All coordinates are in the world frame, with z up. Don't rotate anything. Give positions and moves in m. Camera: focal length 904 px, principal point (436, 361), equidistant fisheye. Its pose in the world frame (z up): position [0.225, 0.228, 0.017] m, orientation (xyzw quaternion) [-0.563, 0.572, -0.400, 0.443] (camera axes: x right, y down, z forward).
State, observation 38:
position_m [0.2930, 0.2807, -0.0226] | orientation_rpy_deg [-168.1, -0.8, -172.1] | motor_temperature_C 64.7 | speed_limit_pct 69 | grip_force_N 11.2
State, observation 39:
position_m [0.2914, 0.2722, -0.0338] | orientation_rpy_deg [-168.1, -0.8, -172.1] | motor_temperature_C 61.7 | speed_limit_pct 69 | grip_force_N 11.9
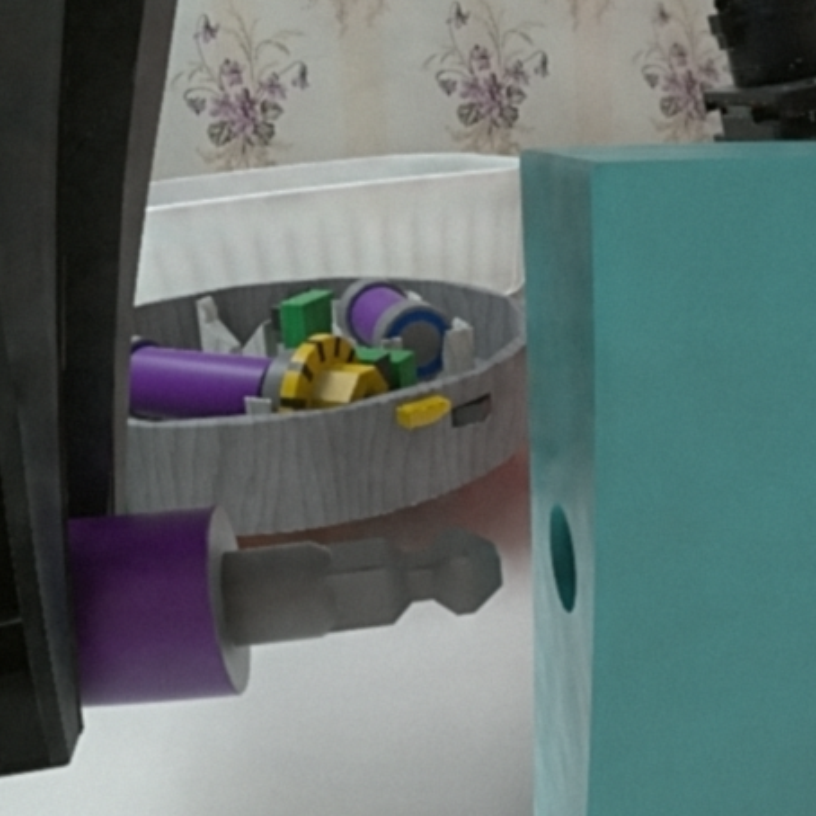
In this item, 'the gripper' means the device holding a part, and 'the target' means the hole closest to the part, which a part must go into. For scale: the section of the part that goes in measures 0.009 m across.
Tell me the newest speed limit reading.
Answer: 69%
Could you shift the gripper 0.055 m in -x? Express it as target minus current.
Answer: [-0.0550, 0.0000, 0.0000]
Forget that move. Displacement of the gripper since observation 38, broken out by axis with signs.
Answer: [-0.0016, -0.0085, -0.0112]
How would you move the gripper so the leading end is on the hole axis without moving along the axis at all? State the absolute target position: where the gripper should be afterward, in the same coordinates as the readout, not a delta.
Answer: [0.2927, 0.2724, -0.0347]
